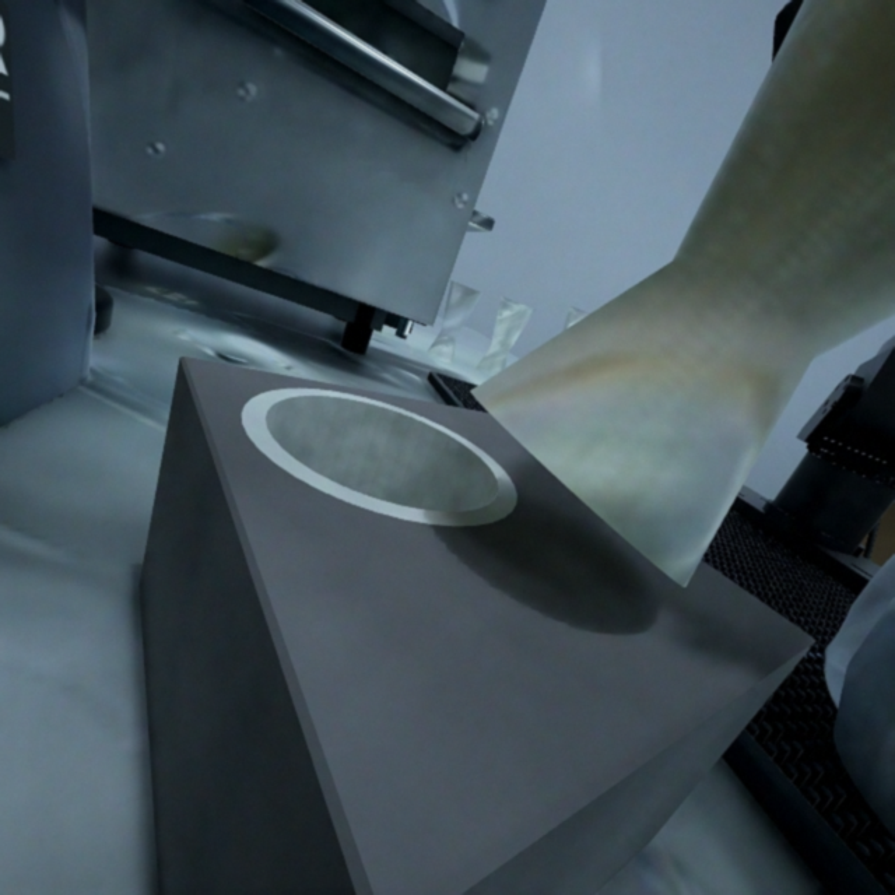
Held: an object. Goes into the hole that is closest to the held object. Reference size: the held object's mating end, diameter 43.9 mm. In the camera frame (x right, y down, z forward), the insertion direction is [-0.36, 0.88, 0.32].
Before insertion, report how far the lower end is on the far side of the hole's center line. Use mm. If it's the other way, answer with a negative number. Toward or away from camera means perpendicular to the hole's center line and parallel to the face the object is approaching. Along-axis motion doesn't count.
-13.2
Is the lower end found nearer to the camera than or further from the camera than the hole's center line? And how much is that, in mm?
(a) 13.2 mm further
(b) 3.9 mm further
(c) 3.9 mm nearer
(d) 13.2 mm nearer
d
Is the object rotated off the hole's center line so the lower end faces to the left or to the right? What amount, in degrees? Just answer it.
left, 19.0°
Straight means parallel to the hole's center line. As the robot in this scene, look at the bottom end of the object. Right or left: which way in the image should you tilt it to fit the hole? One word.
right
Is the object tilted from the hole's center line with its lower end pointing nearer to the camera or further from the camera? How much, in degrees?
nearer, 9.6°
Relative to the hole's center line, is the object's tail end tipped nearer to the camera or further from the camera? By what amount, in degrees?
further, 9.6°
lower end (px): (570,480)
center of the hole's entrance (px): (389,444)
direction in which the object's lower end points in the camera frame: [-0.66, 0.73, 0.17]
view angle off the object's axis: 87.8°
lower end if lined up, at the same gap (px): (408,391)
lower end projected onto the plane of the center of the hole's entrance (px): (540,539)
